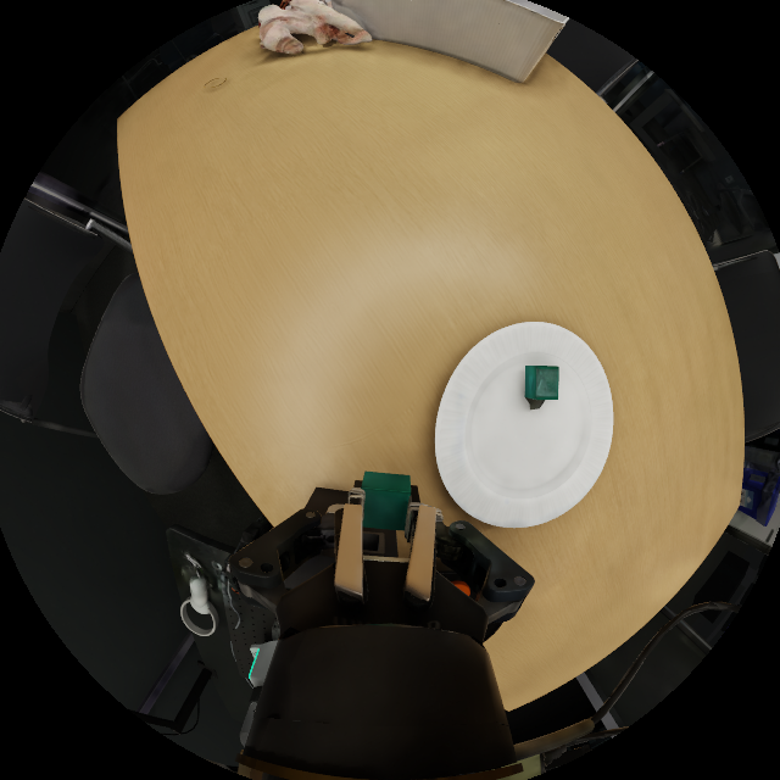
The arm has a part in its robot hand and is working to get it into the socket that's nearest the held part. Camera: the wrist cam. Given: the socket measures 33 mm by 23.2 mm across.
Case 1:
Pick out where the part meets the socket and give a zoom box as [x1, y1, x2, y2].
[300, 440, 450, 590]
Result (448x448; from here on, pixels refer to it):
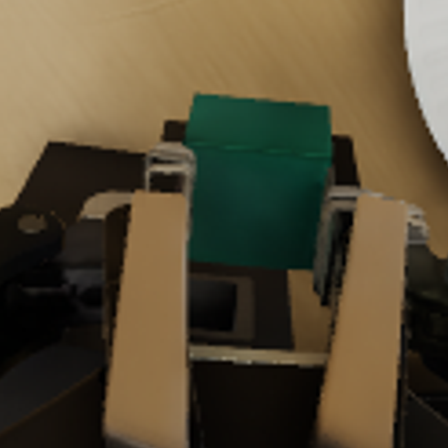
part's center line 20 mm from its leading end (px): [254, 172]
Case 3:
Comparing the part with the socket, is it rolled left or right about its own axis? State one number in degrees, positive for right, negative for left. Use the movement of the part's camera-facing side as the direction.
-2.3
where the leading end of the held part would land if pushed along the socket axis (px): [238, 315]
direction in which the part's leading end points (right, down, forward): [-0.09, 0.97, 0.24]
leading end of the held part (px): [247, 237]
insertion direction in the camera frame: [-0.11, 0.99, 0.07]
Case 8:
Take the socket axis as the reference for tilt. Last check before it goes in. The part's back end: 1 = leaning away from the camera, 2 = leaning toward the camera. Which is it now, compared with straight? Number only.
2
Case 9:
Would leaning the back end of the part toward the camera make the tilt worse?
Yes
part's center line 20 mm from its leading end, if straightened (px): [256, 165]
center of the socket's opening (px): [173, 300]
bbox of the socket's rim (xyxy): [102, 269, 237, 332]
